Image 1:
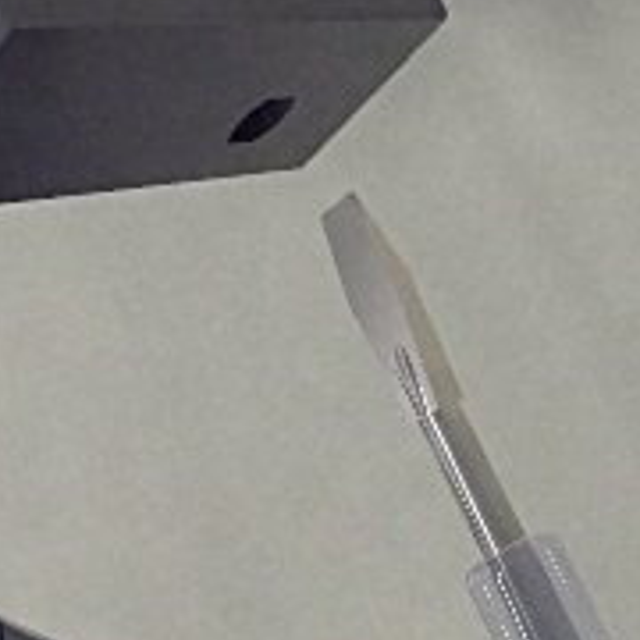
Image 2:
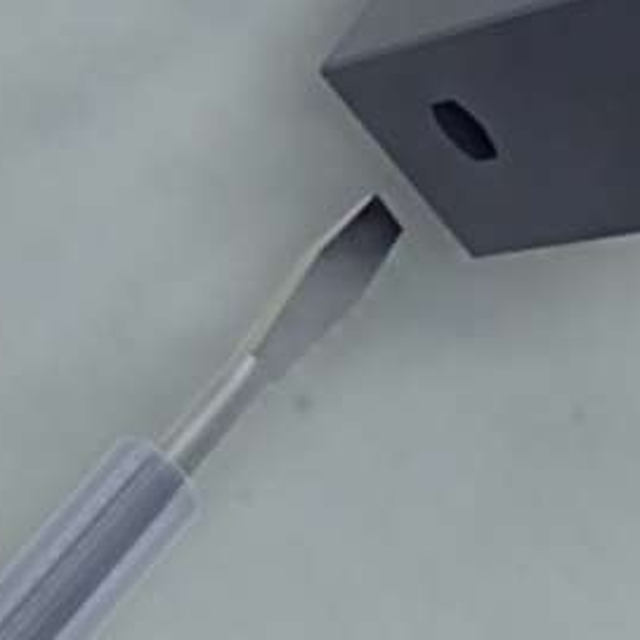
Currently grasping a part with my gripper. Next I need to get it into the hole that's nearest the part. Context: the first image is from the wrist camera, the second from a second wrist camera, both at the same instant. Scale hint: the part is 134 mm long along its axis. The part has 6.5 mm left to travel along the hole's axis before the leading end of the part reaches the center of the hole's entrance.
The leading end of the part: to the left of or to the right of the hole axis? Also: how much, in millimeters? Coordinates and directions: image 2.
Left, 1.0 mm
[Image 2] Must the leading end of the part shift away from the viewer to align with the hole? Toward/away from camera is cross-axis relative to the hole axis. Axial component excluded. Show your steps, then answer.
Image 2: leading end at (387,211), hole at (464,131)
Image 1: leading end at (337,204), hole at (261,120)
Let g be the gap along the axis, d the offset away from image 2's camera, and s the offset to the right in image 2
s ≈ -1.0 mm
In image 2 it looks 6.7 mm out along the axis: 0.83 g + 0.55 d = 6.7
In image 1 it looks 1.9 mm across the axis (right is positive): 0.95 d + 0.3 s = 1.9
Solving: g = 6.5 mm, d = 2.3 mm
=> No
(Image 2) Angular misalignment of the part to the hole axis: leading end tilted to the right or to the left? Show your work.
Leading end at (387,211)
30 mm back along its center line: (87,560)
If it were straight, that would be at (122,583)
The difference has a component of 41.7 px to the left
At about 17.43 px/mm, that's 41.7 / 17.43 = 2.4 mm
Its tail end leans asin(2.4 / 30) = 5° that way, so its leading end points to the right
=> Right
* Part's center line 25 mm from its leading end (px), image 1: (525,587)
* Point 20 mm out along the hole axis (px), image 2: (297,366)
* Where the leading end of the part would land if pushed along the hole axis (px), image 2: (439,138)
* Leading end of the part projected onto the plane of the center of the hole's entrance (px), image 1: (293,116)
